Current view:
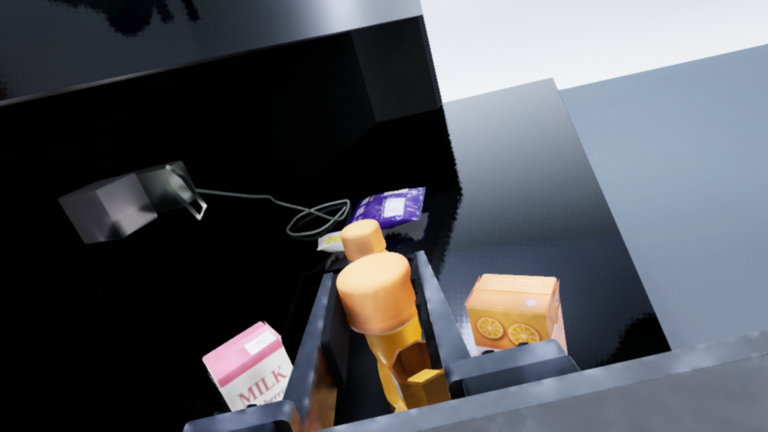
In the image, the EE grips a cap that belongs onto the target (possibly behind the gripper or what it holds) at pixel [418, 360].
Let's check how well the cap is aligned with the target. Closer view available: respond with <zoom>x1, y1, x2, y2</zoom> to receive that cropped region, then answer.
<zoom>330, 230, 490, 390</zoom>
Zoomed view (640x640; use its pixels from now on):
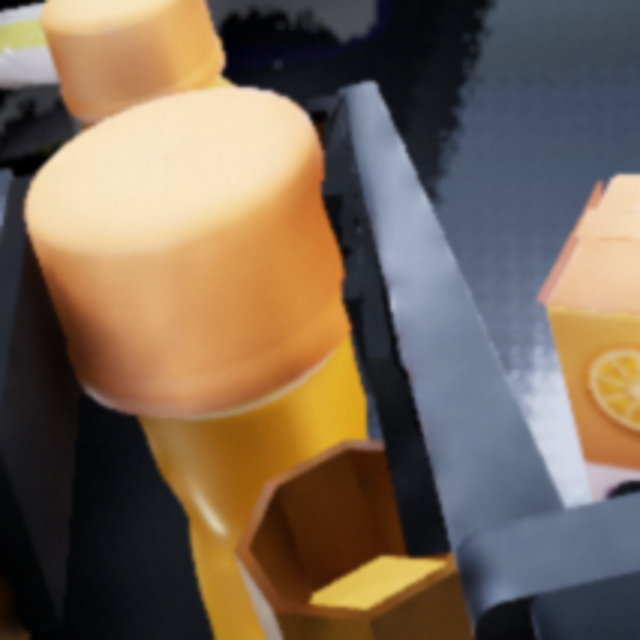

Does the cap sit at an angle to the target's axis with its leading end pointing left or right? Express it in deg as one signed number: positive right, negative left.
0

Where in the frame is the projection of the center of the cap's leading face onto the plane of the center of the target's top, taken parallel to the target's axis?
[271, 476]

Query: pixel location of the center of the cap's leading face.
[217, 317]

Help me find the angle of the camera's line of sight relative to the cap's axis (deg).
57

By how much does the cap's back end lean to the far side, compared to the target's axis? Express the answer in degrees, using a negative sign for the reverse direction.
1

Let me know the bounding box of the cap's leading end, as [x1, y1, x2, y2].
[73, 230, 364, 417]

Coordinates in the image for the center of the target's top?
[354, 521]

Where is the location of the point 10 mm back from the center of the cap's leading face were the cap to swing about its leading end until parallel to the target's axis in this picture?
[190, 236]

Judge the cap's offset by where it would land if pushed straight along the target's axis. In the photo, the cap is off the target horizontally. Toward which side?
The left side

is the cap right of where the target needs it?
no

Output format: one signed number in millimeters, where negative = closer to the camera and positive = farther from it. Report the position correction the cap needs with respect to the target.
-10.7

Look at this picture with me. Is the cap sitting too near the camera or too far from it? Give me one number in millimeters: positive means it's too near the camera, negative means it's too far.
-10.7 mm

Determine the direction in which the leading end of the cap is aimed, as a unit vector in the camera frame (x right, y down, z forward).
[0.27, 0.90, 0.35]

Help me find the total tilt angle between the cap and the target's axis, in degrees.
1
